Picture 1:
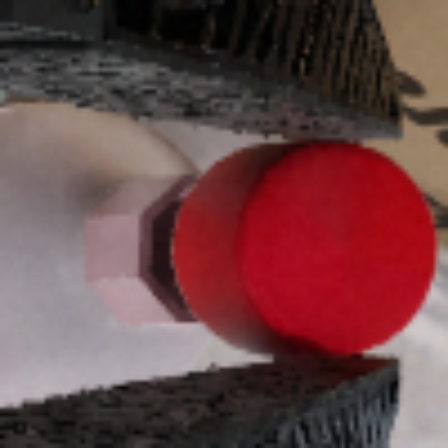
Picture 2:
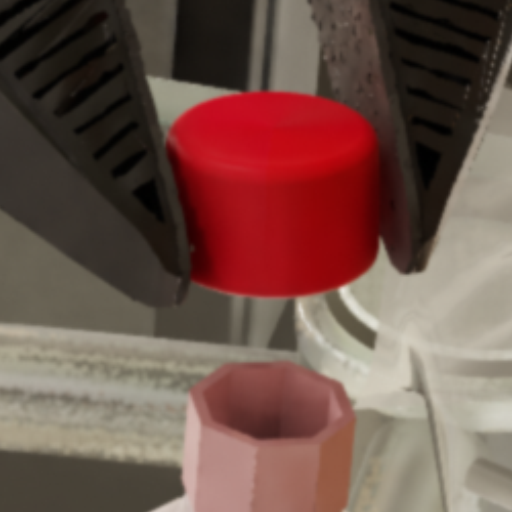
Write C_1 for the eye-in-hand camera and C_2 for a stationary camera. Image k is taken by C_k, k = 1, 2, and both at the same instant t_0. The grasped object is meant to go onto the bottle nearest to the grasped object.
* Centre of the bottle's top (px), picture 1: (211, 250)
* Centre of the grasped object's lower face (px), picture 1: (273, 250)
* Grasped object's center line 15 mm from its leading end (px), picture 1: (345, 248)
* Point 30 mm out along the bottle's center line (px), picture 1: (371, 239)
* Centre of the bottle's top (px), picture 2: (273, 403)
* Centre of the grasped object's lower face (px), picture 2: (270, 257)
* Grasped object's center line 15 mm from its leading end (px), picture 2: (272, 132)
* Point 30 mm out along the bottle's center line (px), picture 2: (292, 169)
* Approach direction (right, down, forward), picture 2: [-0.09, 0.86, 0.51]
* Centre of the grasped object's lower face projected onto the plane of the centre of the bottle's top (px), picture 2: (259, 388)
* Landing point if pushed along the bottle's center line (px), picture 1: (186, 255)
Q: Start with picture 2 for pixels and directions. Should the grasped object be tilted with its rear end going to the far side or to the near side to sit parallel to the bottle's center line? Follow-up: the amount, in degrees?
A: Near side, 5°
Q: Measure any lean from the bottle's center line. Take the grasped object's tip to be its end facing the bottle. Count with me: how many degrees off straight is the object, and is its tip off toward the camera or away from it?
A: 5 degrees, toward the camera.
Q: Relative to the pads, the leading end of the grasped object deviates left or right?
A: Left
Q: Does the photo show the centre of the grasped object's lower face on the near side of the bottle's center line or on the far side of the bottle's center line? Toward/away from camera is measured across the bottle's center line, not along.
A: Far side
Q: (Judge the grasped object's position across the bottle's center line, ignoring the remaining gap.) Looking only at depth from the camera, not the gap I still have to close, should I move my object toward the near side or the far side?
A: Toward the near side.
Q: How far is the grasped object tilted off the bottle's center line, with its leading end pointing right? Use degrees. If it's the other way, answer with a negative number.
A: 3
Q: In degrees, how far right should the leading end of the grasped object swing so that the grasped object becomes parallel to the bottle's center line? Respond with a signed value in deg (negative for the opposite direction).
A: -3
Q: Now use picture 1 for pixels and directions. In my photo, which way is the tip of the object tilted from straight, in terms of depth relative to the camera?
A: Away from the camera
